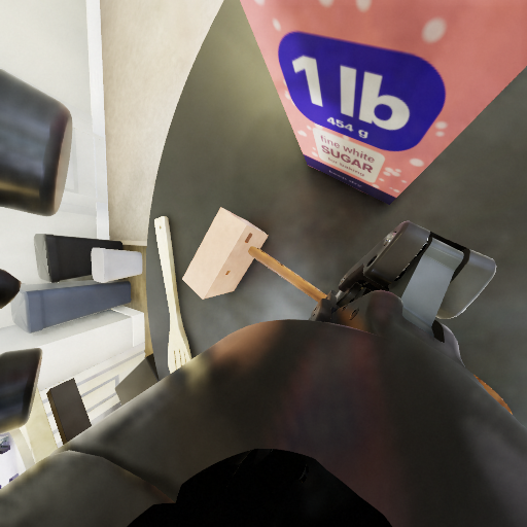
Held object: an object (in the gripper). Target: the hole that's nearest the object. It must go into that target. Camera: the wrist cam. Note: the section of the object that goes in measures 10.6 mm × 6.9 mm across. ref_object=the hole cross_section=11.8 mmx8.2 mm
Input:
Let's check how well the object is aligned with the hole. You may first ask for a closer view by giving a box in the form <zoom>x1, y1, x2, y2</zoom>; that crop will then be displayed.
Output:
<zoom>200, 190, 310, 300</zoom>
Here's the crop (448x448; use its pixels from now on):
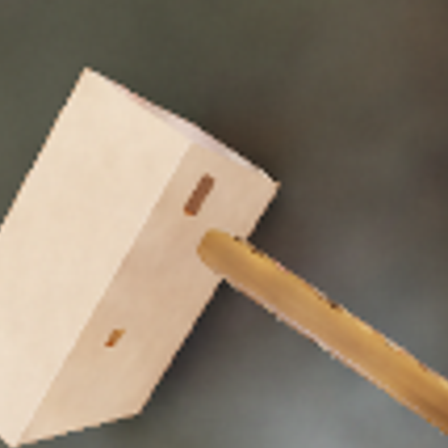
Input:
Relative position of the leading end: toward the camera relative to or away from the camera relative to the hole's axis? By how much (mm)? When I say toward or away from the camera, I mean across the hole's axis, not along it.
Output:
Can't tell exactly from this view: somewhere between 8.0 mm toward and 3.0 mm away. A closer look or another angle would help.
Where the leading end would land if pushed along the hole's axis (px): (177, 218)
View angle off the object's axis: 69.1 degrees
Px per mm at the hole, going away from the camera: 1.8
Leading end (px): (205, 239)
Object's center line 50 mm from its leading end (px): (368, 353)
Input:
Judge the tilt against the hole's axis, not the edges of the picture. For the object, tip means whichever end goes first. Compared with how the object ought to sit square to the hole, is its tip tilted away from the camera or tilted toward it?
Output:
Toward it
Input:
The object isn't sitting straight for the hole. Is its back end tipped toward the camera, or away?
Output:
Away
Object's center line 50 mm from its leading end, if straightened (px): (364, 357)
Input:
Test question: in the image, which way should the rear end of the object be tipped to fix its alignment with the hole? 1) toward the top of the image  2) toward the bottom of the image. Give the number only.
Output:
2
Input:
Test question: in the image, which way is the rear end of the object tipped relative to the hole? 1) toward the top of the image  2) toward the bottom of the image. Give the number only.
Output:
1
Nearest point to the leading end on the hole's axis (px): (227, 215)
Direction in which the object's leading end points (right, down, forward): [-0.79, -0.56, 0.25]
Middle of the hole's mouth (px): (199, 195)
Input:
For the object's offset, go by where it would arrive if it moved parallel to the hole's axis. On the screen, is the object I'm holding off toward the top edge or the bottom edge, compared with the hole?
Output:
bottom
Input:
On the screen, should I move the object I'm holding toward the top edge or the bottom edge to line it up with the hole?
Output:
top
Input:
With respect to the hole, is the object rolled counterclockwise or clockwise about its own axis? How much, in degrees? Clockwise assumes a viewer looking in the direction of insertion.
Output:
Can't tell exactly from this view: somewhere between 37.0 degrees clockwise and 10.0 degrees counterclockwise. I'd look again from closer, or from another side.
